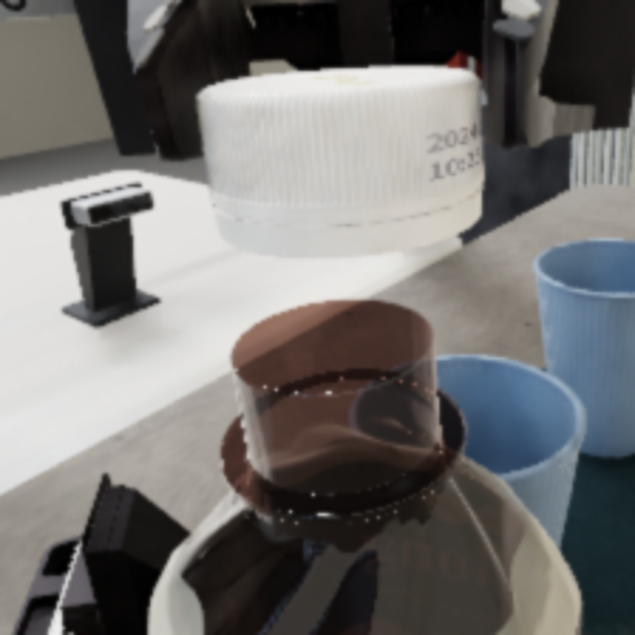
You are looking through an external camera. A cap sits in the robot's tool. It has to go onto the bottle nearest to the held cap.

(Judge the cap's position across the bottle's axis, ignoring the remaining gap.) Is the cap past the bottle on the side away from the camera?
Yes
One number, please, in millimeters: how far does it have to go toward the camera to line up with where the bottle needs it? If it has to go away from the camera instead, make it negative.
+1.8 mm
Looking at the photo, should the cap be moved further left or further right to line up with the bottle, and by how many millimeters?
Further left, 3.5 mm
